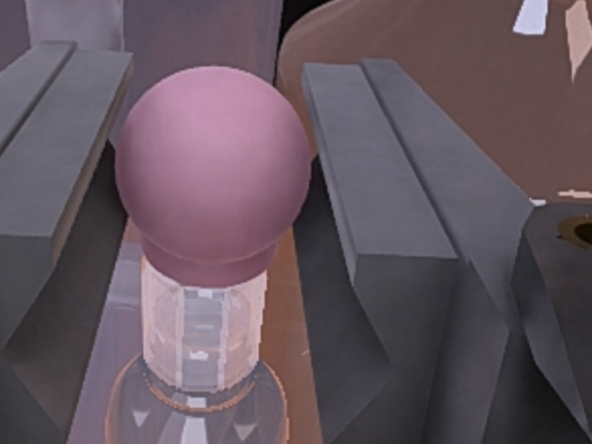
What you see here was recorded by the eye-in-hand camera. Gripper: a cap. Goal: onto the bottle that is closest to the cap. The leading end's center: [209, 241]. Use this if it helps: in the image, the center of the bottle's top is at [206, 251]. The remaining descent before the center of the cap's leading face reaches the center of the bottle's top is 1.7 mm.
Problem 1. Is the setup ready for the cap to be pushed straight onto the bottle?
Yes. It's lined up and straight, so push it straight on.
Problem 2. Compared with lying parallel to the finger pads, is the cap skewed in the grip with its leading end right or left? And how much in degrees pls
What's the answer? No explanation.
0.3° left
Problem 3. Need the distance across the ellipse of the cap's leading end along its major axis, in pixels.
137
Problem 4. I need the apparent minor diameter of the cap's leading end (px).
90
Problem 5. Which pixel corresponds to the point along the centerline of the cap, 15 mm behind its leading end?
[213, 153]
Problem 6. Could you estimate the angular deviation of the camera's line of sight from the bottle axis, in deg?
48.2
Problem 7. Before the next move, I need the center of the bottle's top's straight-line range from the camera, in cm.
11.7 cm
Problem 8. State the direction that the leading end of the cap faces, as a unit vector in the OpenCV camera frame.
[-0.06, 0.74, 0.67]
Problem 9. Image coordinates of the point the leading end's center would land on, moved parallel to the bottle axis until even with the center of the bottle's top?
[209, 250]
